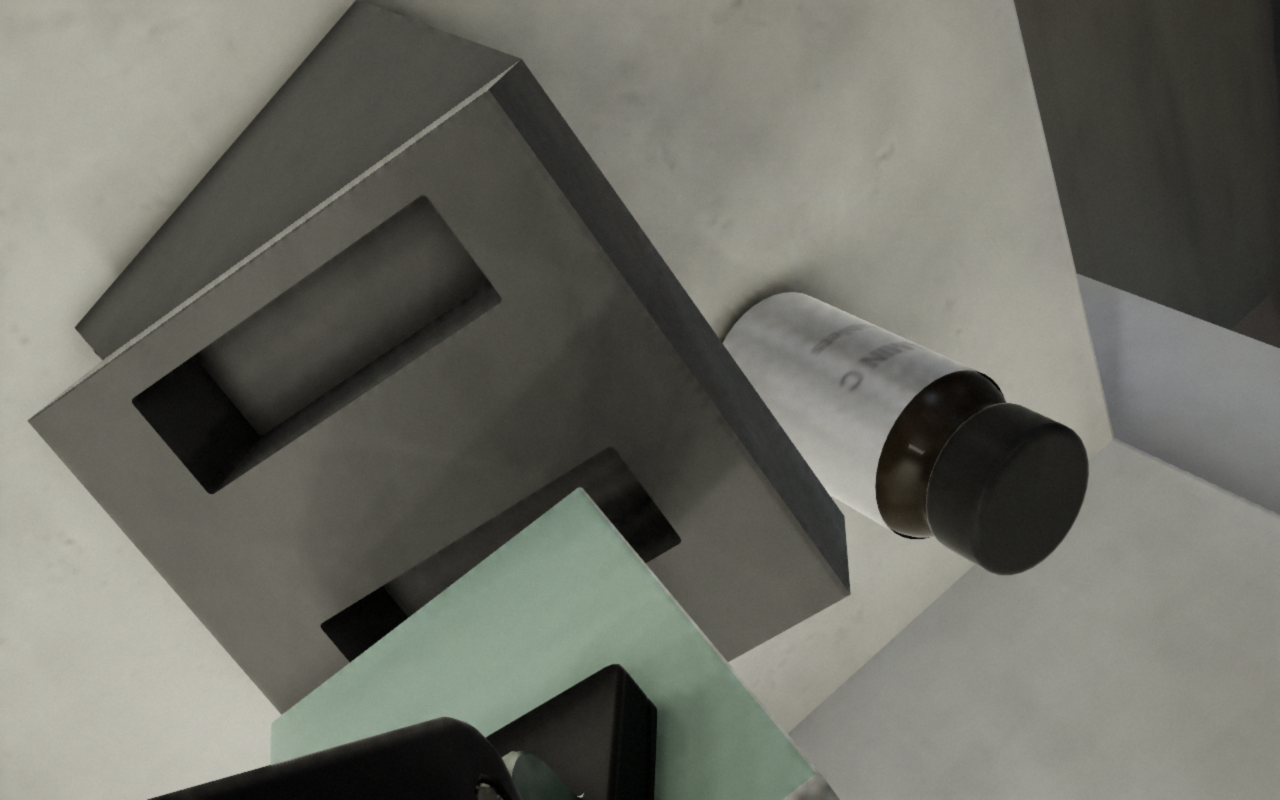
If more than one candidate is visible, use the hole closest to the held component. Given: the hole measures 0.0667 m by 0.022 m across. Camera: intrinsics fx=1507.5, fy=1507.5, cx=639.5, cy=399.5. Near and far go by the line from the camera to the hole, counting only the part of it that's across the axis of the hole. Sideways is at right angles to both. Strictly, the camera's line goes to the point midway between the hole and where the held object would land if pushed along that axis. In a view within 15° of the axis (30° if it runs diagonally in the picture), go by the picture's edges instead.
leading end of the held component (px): [461, 646]
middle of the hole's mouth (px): [496, 584]
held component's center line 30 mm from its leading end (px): [483, 711]
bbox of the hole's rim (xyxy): [318, 444, 683, 712]
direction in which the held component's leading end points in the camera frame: [-0.22, -0.17, 0.96]
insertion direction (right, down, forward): [0.09, -0.36, 0.93]
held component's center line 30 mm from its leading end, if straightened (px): [421, 749]
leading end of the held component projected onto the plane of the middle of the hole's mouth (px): [483, 591]

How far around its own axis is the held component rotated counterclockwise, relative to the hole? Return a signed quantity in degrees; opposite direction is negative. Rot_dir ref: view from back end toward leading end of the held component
-0.1

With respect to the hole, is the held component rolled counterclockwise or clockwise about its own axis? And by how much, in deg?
clockwise, 0.1°

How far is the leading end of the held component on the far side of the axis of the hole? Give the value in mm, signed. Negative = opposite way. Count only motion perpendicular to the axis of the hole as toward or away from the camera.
2.3

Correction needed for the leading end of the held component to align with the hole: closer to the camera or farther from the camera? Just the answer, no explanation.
closer

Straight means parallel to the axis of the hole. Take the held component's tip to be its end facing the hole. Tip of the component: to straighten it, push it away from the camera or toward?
Toward

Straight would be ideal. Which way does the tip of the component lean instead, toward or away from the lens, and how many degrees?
Away from the lens, 17.2°

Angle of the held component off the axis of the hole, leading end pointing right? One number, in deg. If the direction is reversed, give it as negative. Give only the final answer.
-12.8

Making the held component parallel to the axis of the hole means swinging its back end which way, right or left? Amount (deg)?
left, 12.8°
